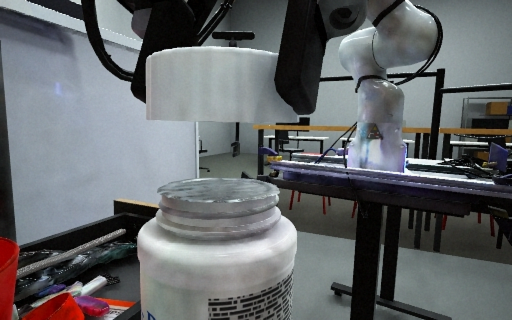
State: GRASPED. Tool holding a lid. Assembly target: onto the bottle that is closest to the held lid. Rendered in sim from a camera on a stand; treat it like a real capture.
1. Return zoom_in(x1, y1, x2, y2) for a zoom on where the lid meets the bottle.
zoom_in(120, 50, 340, 270)
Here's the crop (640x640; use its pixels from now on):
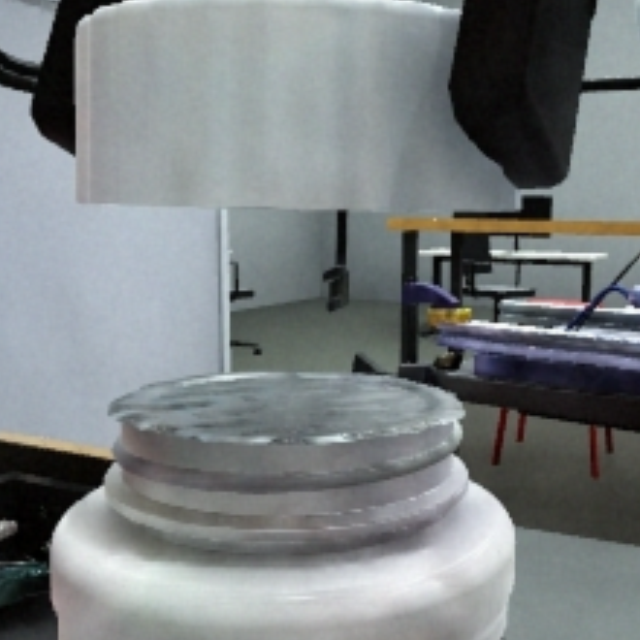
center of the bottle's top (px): [291, 395]
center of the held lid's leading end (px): [304, 206]
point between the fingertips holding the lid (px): [277, 182]
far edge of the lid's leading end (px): [303, 204]
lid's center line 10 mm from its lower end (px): [304, 121]
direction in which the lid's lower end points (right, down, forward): [-0.02, 0.99, 0.14]
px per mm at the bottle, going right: 8.6
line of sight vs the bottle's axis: 78 deg
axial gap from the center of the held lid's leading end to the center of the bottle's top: 22.0 mm
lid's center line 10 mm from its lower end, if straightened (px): [304, 121]
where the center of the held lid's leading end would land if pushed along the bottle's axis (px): [303, 387]
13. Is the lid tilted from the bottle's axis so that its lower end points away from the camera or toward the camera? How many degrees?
away, 1 deg
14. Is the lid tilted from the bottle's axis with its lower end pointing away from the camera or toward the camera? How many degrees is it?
away, 1 deg
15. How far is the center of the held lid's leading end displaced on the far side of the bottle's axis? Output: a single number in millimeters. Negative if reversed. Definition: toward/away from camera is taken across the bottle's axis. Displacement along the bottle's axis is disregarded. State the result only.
4.9
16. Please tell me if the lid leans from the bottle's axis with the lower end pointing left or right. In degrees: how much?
0 deg
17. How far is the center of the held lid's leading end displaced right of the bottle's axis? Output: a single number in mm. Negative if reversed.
1.4
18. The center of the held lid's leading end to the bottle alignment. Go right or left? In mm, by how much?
left, 1.4 mm
